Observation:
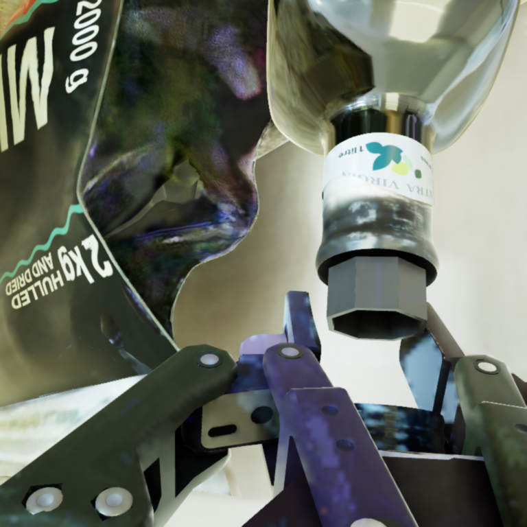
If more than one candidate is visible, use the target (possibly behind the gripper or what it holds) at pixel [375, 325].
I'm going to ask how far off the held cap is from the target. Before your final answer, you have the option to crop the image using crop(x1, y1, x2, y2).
crop(270, 260, 490, 480)
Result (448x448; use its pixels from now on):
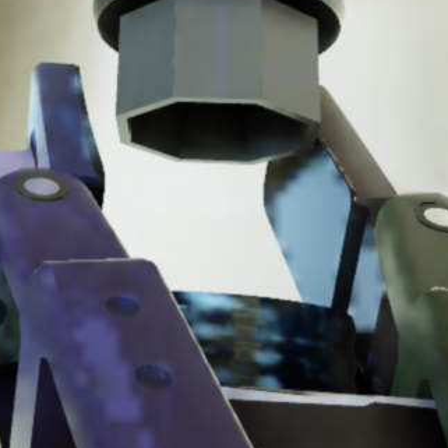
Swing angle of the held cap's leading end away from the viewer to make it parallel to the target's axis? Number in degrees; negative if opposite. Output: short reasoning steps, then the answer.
Leading end at [214, 310]
10 mm back along its center line: [213, 397]
If it were straight, that would be at [214, 397]
The difference has a component of 0.7 px away from the viewer
At about 1.04 px/mm, that's 0.7 / 1.04 = 0.7 mm
Its tail end leans asin(0.7 / 10) = 4° that way, so its leading end points toward the viewer
Final answer: 4
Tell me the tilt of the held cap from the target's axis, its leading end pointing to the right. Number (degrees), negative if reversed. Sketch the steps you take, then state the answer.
Leading end at [214, 310]
10 mm back along its center line: [213, 397]
If it were straight, that would be at [214, 397]
The difference has a component of 0.5 px to the left
At about 8.69 px/mm, that's 0.5 / 8.69 = 0.1 mm
Its tail end leans asin(0.1 / 10) = 1° that way, so its leading end points to the right
Final answer: 1
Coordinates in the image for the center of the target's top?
[215, 133]
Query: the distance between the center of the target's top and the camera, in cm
14.7 cm
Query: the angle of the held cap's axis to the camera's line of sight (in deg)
83°
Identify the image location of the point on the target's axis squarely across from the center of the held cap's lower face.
[213, 309]
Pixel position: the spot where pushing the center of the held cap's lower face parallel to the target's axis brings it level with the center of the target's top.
[216, 135]
